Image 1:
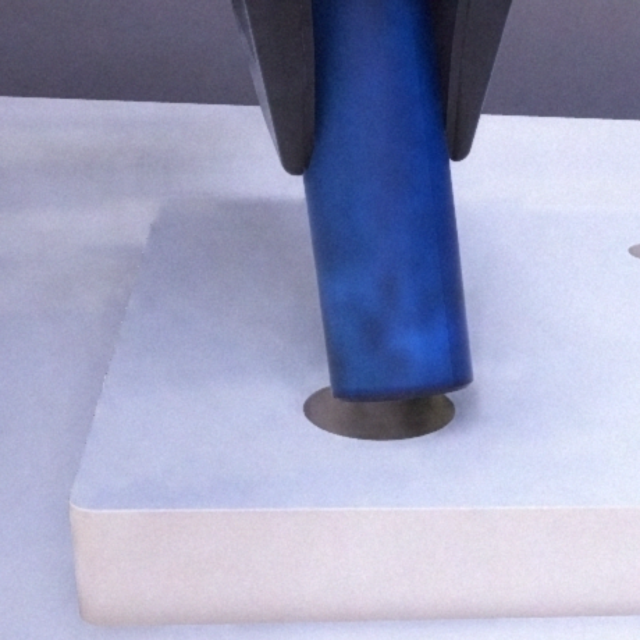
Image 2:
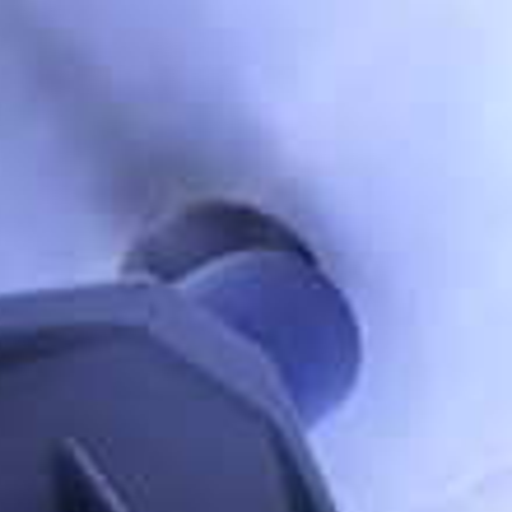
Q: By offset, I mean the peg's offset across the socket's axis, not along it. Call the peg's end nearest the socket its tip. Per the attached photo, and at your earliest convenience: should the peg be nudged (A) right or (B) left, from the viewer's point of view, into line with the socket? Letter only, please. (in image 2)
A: B
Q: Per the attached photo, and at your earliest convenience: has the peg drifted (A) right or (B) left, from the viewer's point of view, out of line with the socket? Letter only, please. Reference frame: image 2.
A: A
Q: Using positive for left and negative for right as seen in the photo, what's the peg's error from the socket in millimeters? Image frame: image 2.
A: -5 mm
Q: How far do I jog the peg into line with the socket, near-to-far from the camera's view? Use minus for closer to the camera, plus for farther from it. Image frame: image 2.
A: -1 mm
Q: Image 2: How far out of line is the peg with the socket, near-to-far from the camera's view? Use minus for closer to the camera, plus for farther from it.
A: +1 mm
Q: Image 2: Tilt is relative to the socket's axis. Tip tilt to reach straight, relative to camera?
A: 8° toward the camera.
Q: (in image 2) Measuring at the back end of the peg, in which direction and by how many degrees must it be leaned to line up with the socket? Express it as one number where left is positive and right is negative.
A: -16°
